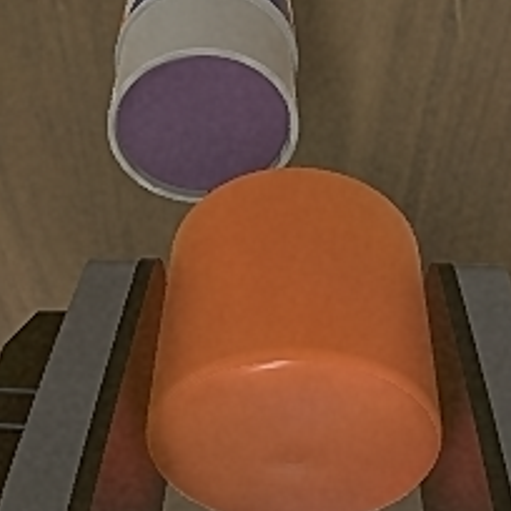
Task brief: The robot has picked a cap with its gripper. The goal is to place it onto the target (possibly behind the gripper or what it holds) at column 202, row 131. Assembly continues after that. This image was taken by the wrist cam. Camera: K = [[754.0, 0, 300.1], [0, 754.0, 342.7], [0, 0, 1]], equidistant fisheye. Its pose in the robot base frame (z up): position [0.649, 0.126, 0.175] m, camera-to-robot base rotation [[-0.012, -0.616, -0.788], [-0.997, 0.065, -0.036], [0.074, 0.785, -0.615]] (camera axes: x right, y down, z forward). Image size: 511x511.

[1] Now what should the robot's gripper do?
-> Swing the cap's tail end 4° to the right and 4° away from the viewer, pivoting on its leading end. Move the cap 10 mm to the left and 2 mm toward the viewer. Then slide it straight on.

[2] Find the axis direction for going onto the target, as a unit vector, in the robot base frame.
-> [0.00, 0.00, -1.00]

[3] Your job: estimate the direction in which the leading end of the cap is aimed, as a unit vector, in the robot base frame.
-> [-0.08, -0.07, -0.99]

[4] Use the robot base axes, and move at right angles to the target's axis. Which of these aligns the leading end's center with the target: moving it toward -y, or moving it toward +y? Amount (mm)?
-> +y, 10 mm

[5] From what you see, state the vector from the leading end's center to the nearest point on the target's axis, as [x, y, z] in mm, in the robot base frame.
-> [2.8, 10.3, 0.0]
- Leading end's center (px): (295, 269)
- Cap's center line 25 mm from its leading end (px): (293, 461)
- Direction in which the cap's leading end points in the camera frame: [0.00, -0.74, 0.68]
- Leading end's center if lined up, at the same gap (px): (198, 257)
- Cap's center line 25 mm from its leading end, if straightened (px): (314, 472)
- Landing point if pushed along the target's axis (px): (283, 143)
